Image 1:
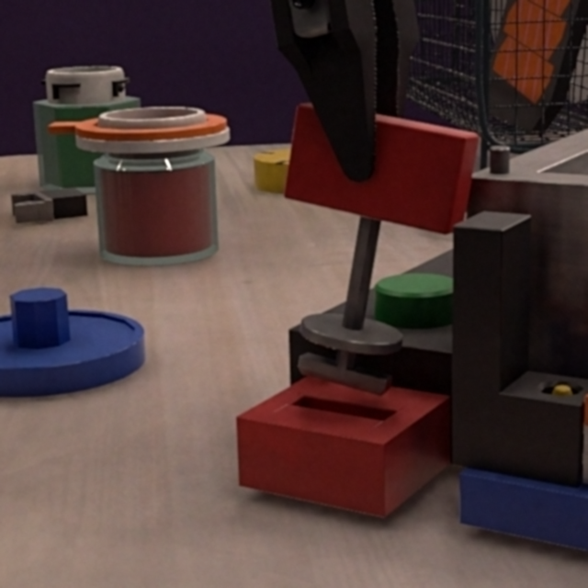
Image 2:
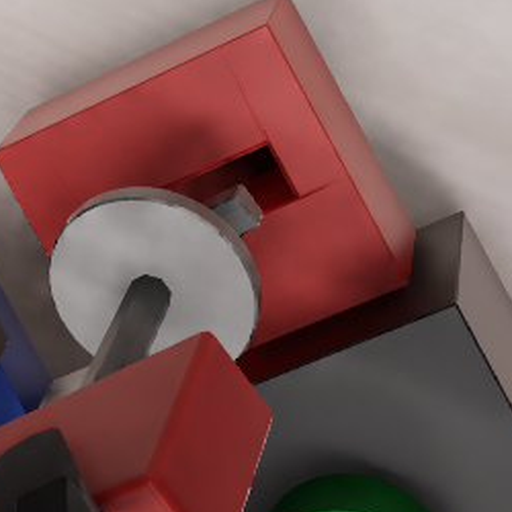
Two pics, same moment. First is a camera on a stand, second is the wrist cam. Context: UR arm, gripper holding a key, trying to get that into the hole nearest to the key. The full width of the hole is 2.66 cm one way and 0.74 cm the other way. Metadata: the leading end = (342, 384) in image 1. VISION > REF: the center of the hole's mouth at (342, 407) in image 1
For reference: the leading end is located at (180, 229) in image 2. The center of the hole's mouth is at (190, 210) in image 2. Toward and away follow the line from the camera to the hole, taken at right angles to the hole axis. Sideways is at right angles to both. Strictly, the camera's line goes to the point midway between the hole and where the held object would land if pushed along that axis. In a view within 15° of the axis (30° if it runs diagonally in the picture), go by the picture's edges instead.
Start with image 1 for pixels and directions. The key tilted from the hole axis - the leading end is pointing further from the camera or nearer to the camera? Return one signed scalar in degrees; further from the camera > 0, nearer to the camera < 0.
-2
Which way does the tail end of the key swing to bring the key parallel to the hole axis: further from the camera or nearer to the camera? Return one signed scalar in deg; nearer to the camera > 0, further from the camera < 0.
2
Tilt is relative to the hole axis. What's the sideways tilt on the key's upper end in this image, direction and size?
Right, 10°
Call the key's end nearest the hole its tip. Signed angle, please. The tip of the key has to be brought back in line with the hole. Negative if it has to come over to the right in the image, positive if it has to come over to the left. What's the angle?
-10°
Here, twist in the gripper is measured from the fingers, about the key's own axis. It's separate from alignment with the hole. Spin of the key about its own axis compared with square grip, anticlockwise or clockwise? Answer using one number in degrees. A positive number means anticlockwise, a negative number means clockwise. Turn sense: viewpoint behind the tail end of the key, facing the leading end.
7
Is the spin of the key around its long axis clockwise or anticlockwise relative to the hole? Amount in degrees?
Anticlockwise, 6°
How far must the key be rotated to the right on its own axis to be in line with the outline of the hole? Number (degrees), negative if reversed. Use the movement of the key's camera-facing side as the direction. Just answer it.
-6
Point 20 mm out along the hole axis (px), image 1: (341, 332)
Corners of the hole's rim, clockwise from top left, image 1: (289, 404), (304, 395), (396, 410), (382, 420)
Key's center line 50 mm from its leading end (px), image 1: (375, 191)
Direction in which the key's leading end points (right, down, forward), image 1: [-0.15, 0.96, 0.23]
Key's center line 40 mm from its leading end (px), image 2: (90, 420)
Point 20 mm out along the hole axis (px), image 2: (161, 270)
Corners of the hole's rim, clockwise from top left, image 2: (88, 223), (267, 144), (296, 196), (116, 274)
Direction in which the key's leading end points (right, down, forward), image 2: [0.33, -0.35, 0.88]
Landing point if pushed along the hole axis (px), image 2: (189, 211)
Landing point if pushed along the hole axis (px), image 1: (343, 407)
